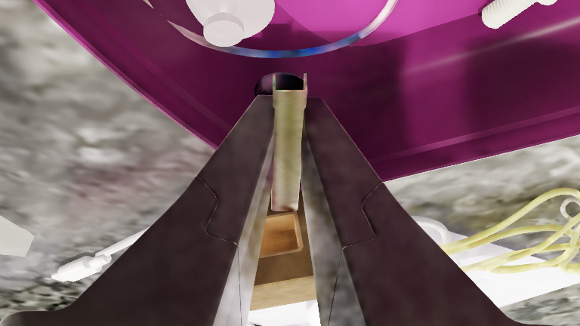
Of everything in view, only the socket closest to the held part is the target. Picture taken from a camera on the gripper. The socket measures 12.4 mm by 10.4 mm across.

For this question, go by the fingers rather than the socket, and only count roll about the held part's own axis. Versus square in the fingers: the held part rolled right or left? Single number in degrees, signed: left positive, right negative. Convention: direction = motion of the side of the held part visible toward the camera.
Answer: -2

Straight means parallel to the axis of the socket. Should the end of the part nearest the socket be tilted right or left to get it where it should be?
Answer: right

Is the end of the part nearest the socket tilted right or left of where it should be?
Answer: left

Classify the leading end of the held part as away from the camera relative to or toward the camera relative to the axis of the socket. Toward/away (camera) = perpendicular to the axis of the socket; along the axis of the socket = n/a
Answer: away

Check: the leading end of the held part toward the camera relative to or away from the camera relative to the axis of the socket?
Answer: away

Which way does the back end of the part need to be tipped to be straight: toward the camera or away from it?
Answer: The back end needs to be tipped toward the camera.

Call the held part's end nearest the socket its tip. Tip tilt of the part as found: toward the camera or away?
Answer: As found, the tip is tilted 4° toward the camera.

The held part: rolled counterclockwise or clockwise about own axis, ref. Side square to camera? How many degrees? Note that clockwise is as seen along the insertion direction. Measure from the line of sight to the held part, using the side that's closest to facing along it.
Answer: counterclockwise, 3°

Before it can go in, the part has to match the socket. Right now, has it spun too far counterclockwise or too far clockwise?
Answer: clockwise

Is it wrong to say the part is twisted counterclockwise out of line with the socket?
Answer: Yes
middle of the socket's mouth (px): (274, 234)
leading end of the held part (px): (284, 202)
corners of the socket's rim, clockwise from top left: (249, 221), (293, 213), (300, 248), (254, 256)
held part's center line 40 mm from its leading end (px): (288, 108)
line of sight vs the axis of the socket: 23°
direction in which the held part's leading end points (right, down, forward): [-0.03, 0.56, 0.83]
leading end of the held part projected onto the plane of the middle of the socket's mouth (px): (285, 214)
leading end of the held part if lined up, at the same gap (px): (273, 223)
